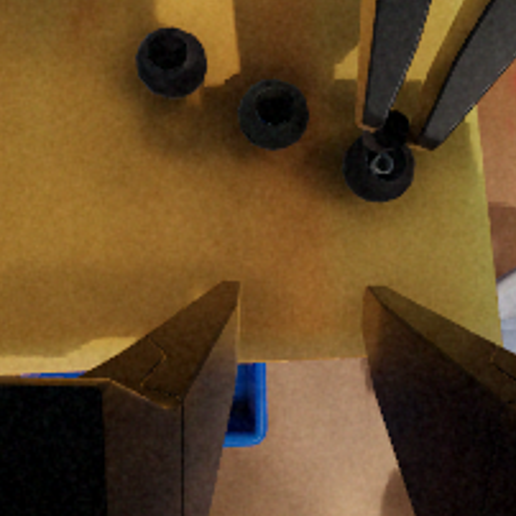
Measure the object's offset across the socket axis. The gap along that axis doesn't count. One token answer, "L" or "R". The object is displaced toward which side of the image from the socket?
L

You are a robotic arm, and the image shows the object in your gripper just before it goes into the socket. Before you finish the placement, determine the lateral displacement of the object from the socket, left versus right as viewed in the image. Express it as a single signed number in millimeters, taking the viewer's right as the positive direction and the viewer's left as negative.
-4.1 mm

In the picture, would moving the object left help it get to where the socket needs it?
No

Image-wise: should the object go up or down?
Down

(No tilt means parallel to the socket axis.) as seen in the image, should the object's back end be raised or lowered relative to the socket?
it should be raised.

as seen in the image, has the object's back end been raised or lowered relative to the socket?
it's been lowered.

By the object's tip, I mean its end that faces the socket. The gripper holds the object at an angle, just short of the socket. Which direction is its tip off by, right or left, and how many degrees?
Right, 4 degrees
